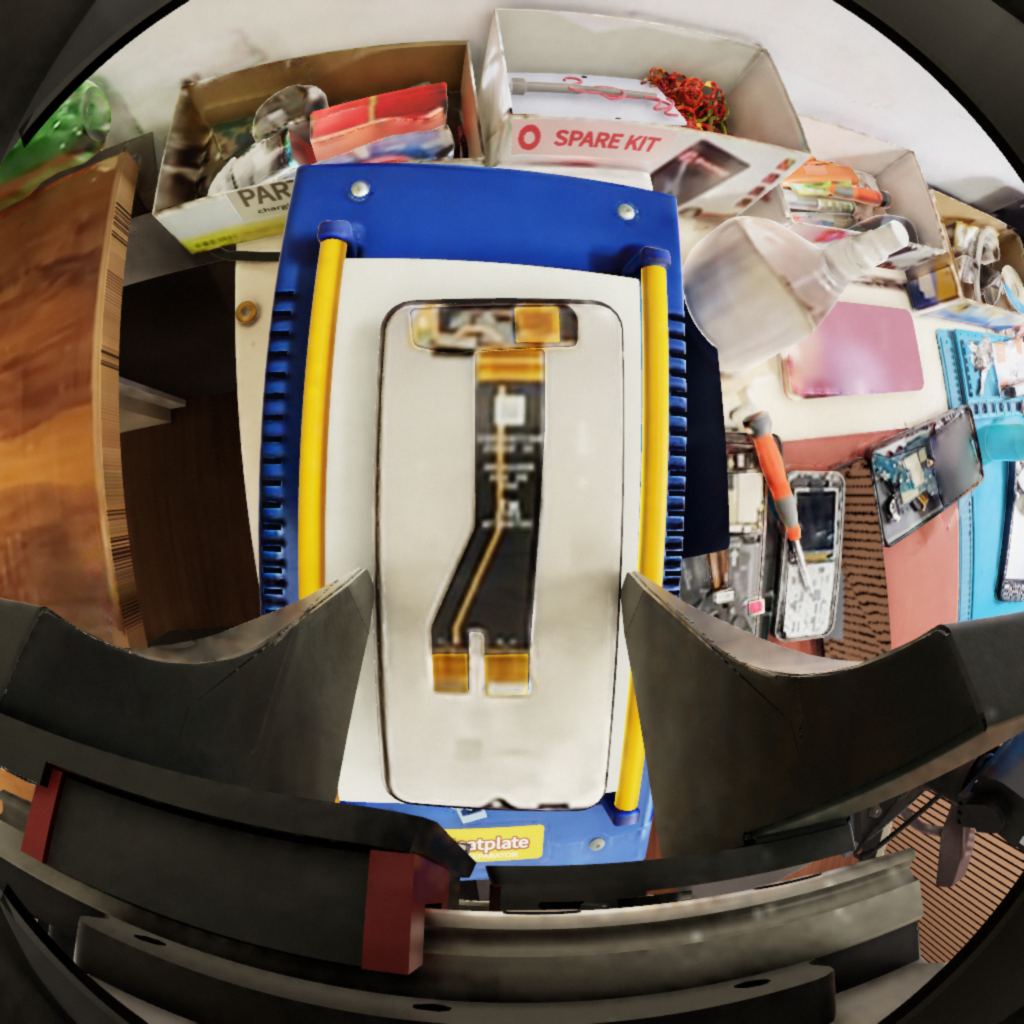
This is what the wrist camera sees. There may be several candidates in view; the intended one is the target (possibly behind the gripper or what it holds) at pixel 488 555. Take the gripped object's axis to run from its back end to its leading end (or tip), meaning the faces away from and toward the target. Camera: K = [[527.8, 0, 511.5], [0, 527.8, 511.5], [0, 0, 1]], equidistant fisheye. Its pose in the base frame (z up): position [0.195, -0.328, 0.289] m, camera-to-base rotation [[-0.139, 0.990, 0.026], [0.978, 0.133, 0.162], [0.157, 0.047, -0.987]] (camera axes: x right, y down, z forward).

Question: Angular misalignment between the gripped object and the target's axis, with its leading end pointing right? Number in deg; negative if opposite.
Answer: 9.0
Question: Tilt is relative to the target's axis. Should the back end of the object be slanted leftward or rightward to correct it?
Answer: It should be slanted rightward.
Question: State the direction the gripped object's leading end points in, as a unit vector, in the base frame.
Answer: [0.00, 0.16, -0.99]
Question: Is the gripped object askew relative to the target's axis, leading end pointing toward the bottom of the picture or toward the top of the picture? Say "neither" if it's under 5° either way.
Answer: neither
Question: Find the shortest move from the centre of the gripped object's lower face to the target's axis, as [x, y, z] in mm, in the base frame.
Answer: [-0.5, 0.6, 0.0]
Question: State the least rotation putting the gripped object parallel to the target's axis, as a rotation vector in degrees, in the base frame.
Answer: [-9, 0, 0]
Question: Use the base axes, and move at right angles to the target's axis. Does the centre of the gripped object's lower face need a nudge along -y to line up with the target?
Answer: No
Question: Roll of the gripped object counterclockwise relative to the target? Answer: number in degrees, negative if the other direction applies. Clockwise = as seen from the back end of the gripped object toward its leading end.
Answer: 0.8
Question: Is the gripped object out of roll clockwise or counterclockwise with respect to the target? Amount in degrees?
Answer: Counterclockwise, 0.8°
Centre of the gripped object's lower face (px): (496, 568)
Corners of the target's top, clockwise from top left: (340, 248), (649, 274), (621, 805), (335, 816)
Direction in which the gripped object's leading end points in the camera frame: [0.00, -0.02, 1.00]
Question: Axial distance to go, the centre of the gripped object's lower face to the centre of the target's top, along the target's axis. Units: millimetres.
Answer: Unclear from nearly end-on: probably 17 to 36 mm. A look from the side would help.
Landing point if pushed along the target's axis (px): (486, 556)
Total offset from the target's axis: 0.8 mm
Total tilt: 9.1°
